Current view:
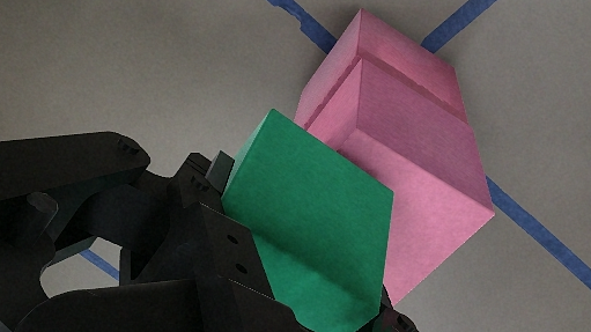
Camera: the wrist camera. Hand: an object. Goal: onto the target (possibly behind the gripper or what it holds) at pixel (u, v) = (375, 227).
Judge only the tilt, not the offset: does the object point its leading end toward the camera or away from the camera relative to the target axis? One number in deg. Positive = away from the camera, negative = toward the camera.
-1

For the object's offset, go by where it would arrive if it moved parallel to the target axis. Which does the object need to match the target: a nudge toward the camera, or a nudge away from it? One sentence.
It needs a nudge away from the camera.

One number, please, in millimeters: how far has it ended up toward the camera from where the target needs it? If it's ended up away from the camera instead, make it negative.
+13.4 mm

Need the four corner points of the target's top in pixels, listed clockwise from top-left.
x=355, y=127, x=497, y=214, x=392, y=309, x=264, y=238

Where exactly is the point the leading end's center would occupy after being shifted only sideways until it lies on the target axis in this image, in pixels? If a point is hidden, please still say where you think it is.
x=375, y=237

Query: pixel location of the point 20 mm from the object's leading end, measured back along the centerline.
x=278, y=235

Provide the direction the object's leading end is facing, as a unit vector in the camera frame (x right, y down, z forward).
[0.22, -0.50, 0.84]

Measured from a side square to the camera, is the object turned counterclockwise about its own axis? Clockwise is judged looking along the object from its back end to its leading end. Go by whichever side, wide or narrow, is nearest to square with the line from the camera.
no

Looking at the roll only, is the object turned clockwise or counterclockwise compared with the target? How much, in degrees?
2° clockwise

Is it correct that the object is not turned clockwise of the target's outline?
No

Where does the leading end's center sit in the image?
x=293, y=195

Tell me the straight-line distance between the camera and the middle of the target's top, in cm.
20.2 cm

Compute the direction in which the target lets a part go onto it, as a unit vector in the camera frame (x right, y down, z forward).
[0.14, -0.49, 0.86]

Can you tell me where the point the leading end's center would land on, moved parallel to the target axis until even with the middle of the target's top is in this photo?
x=295, y=186

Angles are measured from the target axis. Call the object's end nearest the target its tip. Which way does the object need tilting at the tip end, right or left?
Left

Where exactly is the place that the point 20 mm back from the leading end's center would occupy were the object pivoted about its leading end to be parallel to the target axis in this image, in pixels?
x=283, y=235

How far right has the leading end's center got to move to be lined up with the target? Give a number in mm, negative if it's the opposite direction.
29.5
